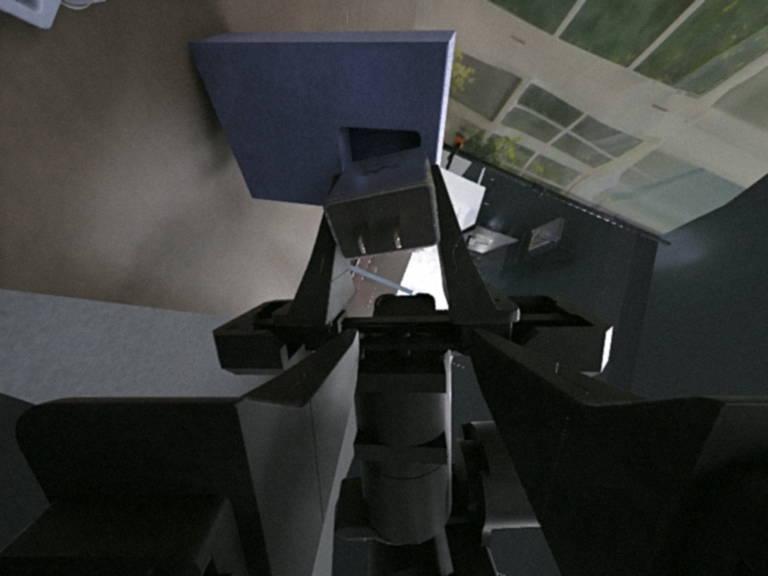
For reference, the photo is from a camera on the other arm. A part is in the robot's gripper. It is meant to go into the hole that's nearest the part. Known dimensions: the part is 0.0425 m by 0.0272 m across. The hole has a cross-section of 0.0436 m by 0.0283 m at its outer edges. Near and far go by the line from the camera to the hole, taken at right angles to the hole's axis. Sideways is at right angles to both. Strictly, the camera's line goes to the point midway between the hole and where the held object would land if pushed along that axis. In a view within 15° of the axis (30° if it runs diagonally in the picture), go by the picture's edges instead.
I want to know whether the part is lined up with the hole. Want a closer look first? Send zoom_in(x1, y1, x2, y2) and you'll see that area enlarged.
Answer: zoom_in(290, 80, 520, 310)
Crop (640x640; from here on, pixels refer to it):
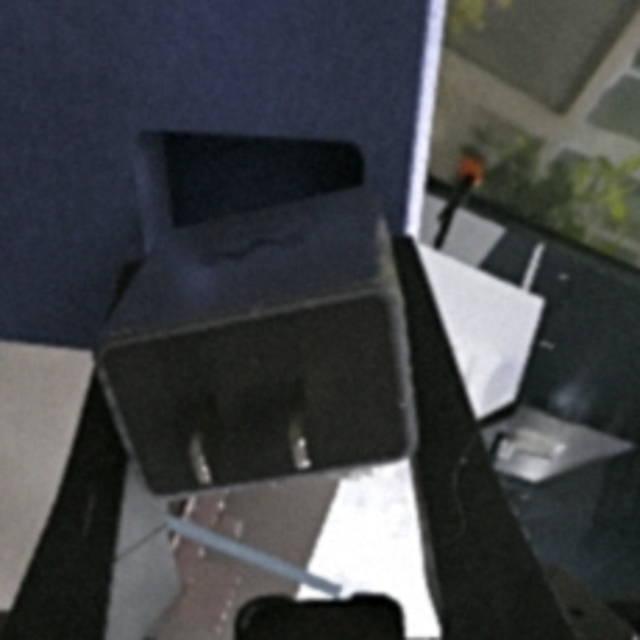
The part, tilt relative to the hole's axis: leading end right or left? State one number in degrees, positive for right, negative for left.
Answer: -5
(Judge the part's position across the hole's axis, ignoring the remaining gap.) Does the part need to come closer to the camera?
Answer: Yes.
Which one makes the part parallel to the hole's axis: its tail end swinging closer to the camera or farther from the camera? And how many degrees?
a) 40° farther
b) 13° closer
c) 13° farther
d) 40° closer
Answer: c
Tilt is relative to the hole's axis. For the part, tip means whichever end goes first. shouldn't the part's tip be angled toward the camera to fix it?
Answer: yes
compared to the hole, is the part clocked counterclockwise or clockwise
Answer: counterclockwise
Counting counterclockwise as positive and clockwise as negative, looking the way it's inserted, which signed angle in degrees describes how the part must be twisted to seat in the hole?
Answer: -13°
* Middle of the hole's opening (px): (247, 215)
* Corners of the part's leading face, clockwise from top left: (150, 233), (378, 180), (397, 329), (190, 369)
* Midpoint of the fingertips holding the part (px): (277, 248)
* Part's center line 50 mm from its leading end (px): (258, 398)
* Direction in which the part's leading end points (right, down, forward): [0.07, -0.62, 0.78]
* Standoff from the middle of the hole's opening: 7.4 mm
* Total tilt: 14°
